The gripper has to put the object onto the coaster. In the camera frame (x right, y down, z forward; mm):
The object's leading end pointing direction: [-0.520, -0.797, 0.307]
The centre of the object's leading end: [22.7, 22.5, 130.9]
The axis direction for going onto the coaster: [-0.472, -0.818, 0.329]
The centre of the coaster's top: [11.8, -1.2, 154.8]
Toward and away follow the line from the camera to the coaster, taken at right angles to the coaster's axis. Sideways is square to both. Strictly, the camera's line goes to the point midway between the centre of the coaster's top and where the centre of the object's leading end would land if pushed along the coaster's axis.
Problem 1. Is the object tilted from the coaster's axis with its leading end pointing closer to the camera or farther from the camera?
closer
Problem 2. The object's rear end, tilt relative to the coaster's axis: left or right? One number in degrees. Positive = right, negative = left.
+3
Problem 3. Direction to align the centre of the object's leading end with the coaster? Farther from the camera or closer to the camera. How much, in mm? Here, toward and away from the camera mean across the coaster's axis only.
farther, 14 mm
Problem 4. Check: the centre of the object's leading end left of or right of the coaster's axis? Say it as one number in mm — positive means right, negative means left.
-1
